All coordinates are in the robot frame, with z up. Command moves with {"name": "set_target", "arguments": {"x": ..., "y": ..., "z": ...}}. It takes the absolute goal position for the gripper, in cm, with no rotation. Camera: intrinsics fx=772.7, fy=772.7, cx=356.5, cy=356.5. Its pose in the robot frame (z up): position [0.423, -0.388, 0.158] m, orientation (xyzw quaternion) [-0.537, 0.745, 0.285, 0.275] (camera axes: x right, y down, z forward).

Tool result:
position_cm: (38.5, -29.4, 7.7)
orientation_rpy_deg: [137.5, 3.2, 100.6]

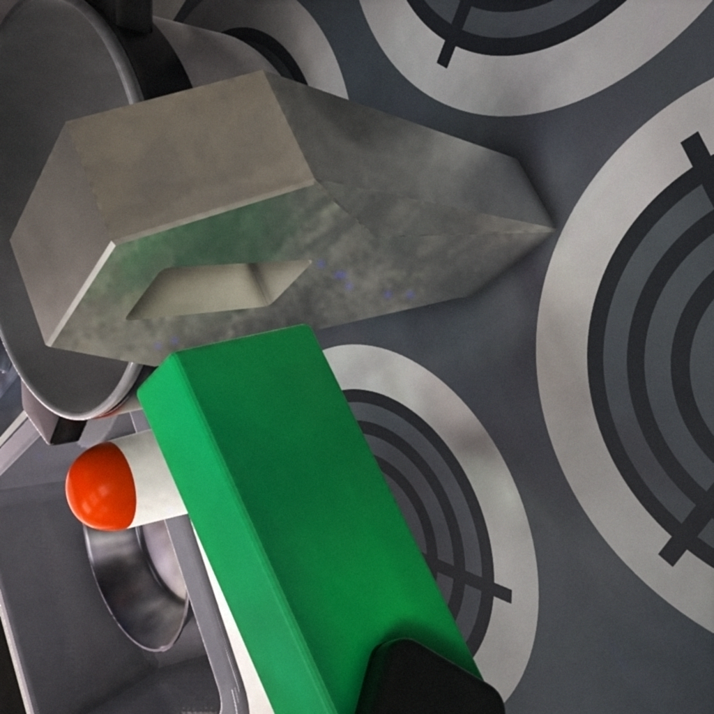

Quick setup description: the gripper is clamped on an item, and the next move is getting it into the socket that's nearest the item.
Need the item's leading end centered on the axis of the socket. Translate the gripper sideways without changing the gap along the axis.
{"name": "set_target", "arguments": {"x": 38.6, "y": -29.8, "z": 7.6}}
